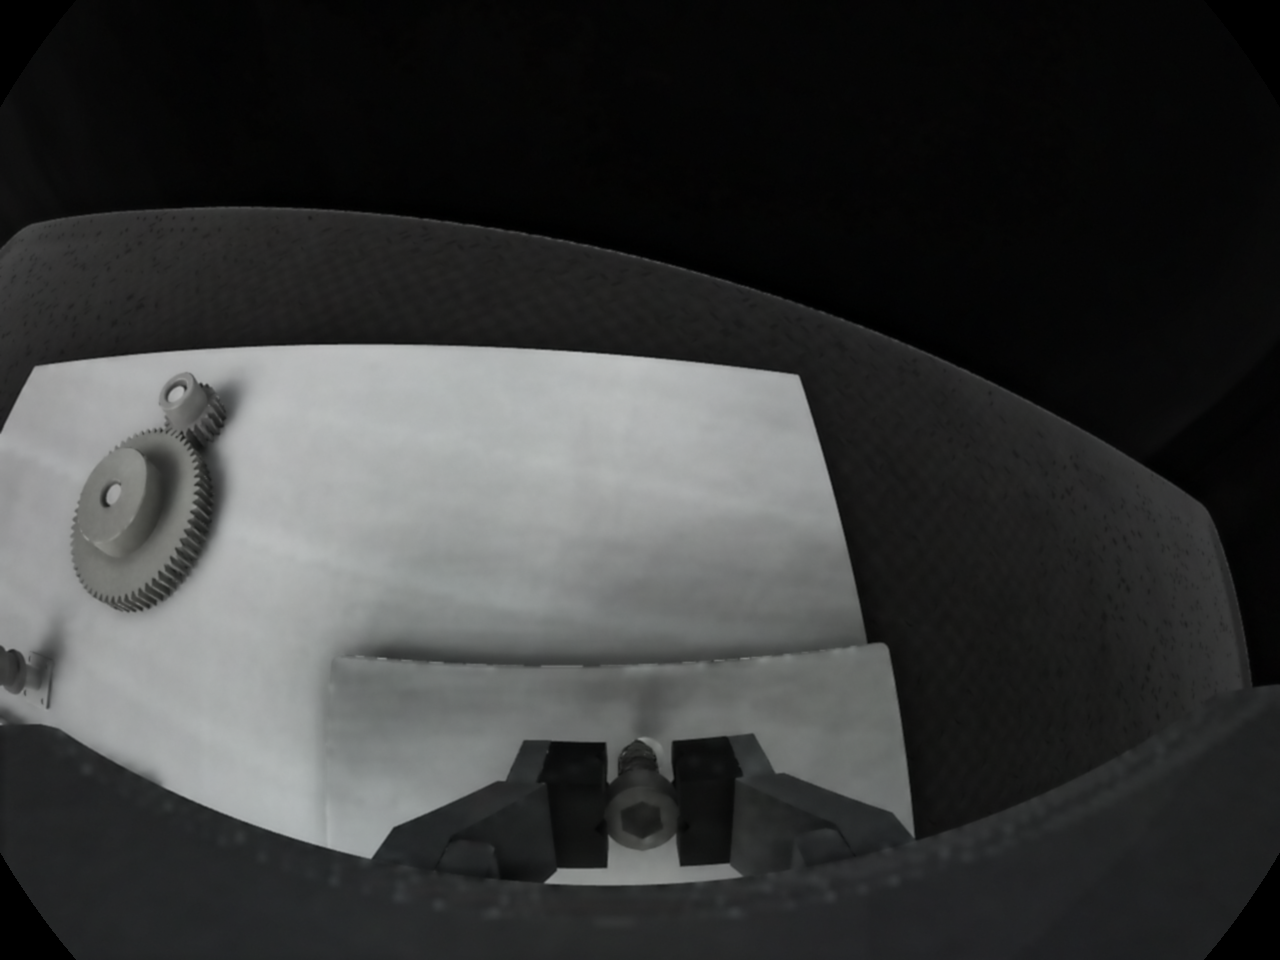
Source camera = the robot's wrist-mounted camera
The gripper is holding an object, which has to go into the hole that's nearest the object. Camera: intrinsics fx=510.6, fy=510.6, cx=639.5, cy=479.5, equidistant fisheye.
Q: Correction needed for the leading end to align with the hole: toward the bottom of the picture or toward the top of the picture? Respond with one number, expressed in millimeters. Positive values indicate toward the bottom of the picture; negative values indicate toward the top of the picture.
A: -0.5
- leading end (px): [637, 759]
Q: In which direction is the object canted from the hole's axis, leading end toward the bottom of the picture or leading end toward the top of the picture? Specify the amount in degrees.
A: up, 21°
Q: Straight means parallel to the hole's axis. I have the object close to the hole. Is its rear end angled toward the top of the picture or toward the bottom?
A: Bottom
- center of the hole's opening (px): [644, 756]
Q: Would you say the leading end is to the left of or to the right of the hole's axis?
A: left
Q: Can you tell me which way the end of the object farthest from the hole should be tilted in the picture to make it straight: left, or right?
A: Right
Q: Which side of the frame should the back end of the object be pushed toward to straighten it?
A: Right
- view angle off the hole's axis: 12°
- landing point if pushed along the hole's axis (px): [629, 758]
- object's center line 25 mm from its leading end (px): [641, 811]
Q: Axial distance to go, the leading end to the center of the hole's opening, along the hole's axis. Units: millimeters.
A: Can't tell exactly from nearly end-on: roughly 7 to 21 mm. A side view would settle it.
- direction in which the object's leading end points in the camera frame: [-0.03, 0.16, 0.99]
